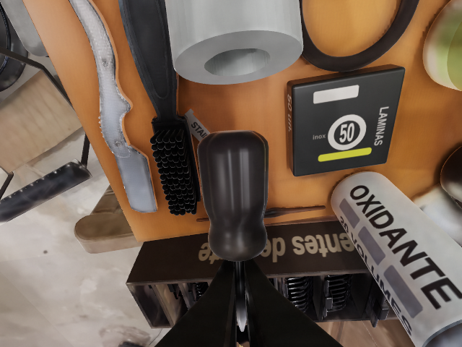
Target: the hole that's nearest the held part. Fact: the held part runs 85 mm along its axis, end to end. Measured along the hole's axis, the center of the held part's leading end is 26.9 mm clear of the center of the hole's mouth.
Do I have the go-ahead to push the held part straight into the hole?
Not yet. Tilt the held part's tail end 4 degrees right and 10 degrees toward the camera, pivoting on its leading end. Shift the held part 5 mm right and 11 mm away from the camera. Then slide it straight in.
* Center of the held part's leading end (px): (232, 131)
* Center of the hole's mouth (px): (237, 64)
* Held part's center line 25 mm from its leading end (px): (235, 198)
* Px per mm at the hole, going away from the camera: 1.0
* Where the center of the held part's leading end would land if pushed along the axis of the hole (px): (223, 53)
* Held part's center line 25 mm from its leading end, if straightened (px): (240, 200)
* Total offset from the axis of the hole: 12 mm
